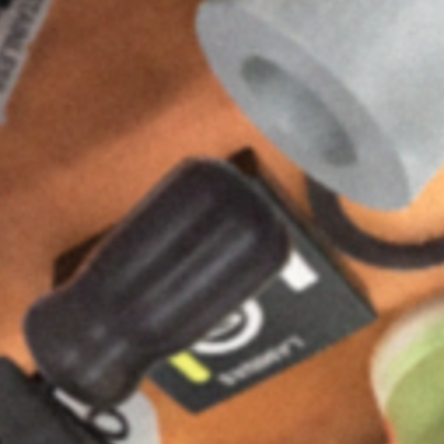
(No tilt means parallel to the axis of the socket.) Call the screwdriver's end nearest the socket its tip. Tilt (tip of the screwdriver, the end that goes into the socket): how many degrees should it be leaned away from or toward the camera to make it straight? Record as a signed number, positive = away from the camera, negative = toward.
11°
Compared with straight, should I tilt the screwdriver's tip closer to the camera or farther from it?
Farther from the camera.
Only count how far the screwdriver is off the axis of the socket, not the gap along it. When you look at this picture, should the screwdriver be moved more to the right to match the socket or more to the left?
left
